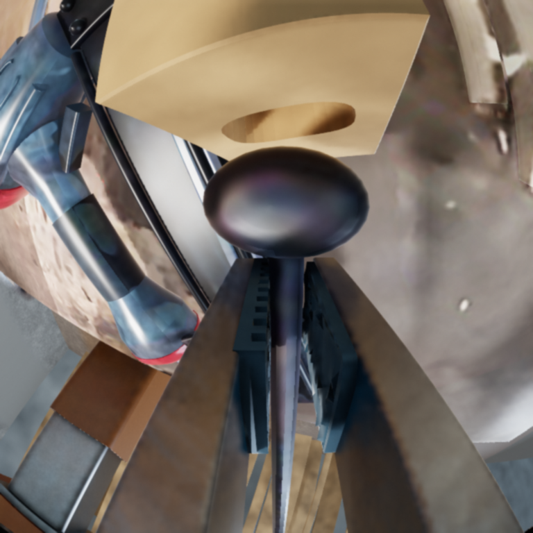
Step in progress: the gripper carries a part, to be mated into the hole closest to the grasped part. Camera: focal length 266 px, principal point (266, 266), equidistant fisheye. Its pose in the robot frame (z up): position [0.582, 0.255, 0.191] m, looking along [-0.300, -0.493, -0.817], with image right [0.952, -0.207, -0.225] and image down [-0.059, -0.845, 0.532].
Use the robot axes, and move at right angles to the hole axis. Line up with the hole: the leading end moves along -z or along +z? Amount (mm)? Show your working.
Move right ≈ 2.1 mm, along [0.98, -0.07, -0.16]
Move farther from the camera ≈ 16.1 mm, along [-0.18, -0.39, -0.90]
z: 2.1 × -0.16 + 16.1 × -0.9 = -14.8 mm
So: -z, 14.8 mm

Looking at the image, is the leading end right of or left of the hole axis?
Left

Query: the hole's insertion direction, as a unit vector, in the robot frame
[0.00, 0.92, -0.39]

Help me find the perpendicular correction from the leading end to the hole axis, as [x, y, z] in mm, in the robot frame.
[-0.8, -6.4, -14.9]

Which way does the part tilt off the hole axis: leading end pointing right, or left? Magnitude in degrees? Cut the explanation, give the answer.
Right, 6°

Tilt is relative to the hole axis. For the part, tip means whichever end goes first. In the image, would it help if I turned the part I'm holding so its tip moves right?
No

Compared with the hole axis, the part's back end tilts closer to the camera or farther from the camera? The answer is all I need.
Farther

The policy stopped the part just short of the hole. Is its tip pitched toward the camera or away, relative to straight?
Its tip is pitched toward the camera.

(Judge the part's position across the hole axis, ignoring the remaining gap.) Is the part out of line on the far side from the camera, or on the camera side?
On the camera side, 16.1 mm.

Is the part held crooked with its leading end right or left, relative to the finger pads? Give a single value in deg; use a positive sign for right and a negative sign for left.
0

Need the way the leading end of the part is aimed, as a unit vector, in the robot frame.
[0.13, 0.96, -0.26]
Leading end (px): (283, 147)
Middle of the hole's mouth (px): (288, 124)
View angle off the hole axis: 68°
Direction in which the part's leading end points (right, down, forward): [-0.02, -0.96, -0.29]
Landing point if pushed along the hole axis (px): (278, 102)
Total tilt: 11°
